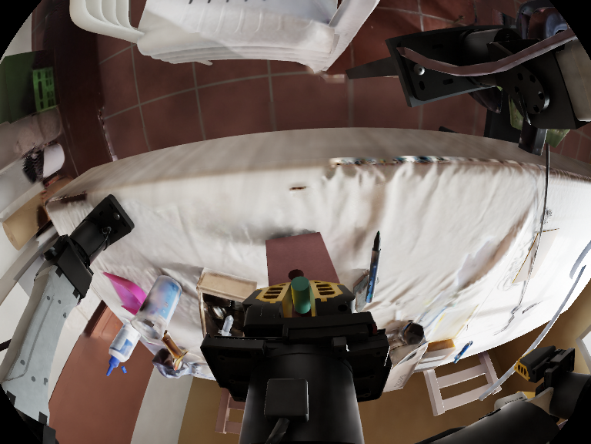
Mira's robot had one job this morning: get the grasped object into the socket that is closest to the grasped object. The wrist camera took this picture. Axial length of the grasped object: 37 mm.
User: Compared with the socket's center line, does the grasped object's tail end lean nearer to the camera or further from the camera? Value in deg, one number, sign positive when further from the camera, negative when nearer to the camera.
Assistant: -4
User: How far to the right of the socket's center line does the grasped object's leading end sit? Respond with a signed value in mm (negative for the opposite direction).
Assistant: -0.4
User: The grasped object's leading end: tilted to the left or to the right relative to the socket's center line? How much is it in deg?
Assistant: 0 degrees
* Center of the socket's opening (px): [303, 309]
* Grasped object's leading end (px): [302, 306]
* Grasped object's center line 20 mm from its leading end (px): [301, 294]
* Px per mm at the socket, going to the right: 1.1
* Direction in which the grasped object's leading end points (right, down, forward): [0.07, 0.79, 0.61]
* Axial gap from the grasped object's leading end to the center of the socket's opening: 4.2 mm
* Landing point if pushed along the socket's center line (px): [302, 309]
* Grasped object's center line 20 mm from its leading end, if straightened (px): [301, 293]
